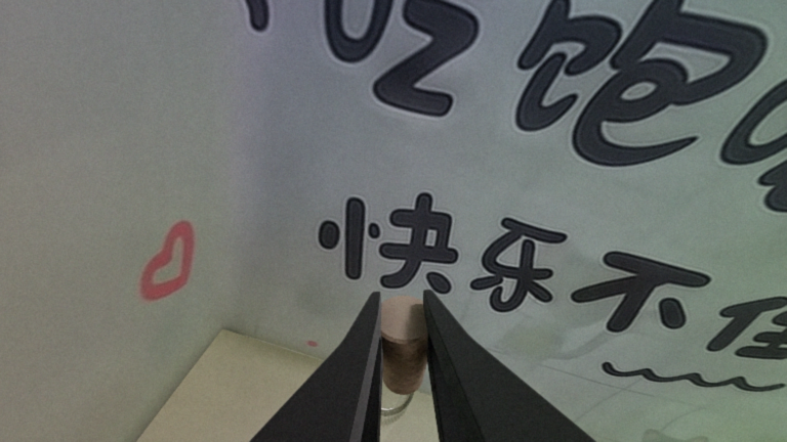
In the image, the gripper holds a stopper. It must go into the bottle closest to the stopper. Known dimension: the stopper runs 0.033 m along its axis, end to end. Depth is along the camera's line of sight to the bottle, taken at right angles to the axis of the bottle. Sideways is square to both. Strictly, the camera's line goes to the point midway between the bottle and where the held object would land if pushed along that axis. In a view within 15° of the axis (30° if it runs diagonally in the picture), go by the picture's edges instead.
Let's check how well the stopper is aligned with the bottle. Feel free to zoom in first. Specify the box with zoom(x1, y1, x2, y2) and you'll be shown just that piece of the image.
zoom(320, 292, 470, 442)
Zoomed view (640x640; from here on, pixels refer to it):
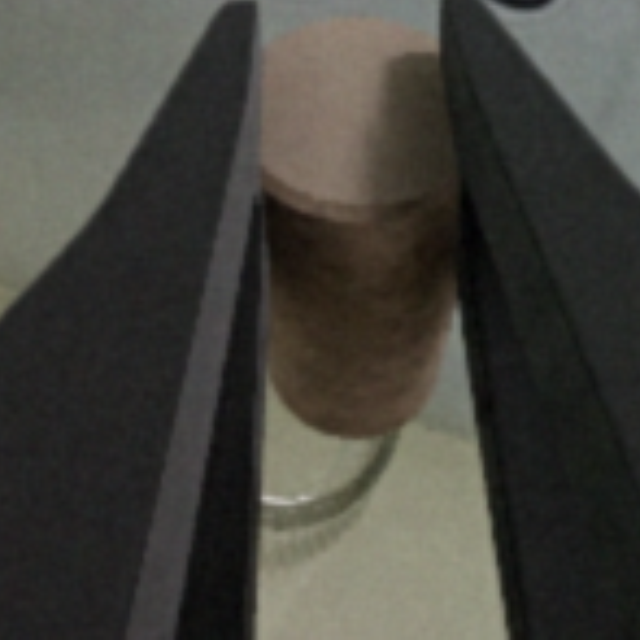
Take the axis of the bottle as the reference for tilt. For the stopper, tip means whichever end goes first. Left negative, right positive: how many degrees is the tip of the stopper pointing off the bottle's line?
18.4°
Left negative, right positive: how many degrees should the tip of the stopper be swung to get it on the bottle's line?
-18.4°
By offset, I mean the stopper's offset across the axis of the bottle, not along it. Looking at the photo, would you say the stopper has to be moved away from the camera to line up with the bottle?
No
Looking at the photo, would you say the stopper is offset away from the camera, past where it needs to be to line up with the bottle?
Yes
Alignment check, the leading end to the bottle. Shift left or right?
left
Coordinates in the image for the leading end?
[353, 359]
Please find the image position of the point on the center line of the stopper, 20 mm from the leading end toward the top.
[357, 214]
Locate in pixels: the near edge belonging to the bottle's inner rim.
[210, 461]
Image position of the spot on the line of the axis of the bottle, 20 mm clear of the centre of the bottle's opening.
[333, 252]
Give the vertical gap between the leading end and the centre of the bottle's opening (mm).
2.5
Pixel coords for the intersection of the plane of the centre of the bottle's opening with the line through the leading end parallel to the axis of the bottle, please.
[345, 371]
